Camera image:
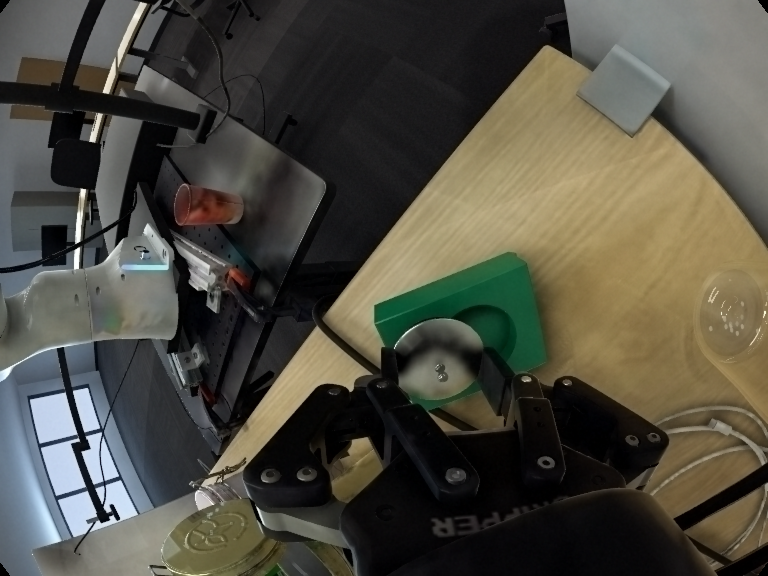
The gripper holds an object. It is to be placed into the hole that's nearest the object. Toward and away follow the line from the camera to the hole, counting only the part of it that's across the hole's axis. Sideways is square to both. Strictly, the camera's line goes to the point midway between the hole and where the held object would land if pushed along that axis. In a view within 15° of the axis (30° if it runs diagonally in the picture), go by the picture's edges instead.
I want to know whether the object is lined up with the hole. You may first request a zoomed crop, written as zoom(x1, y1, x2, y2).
zoom(250, 100, 600, 450)
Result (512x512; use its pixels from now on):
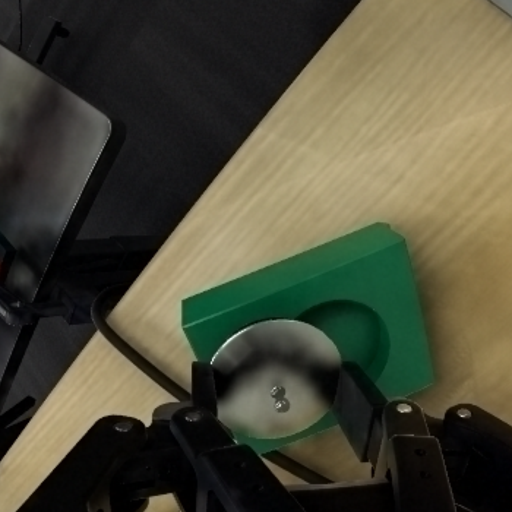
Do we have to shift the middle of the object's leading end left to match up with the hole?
No
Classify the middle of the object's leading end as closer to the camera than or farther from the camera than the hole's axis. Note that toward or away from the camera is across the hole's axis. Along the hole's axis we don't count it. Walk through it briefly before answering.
Leading end at (272, 372), hole at (333, 357)
Gap along the axis ≈ 24.5 mm
Pushed straight in, it lands at (262, 343)
Its miss has a component of 43.5 px closer to the camera
Scale that way ≈ 1.99 px/mm
Offset = 43.5 / 1.99 = 21.9 mm
Answer: Closer
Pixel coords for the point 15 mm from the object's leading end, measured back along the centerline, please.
(278, 394)
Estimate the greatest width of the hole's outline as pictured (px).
123
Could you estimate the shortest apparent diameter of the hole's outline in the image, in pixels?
101
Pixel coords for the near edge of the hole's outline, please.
(311, 306)
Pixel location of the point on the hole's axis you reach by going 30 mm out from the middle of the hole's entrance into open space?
(354, 393)
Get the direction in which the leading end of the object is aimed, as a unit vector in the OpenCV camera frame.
[-0.02, -0.32, 0.95]
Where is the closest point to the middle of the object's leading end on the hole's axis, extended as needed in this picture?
(350, 386)
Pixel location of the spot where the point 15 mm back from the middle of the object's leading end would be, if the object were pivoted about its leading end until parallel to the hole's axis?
(279, 394)
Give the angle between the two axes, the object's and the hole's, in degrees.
1
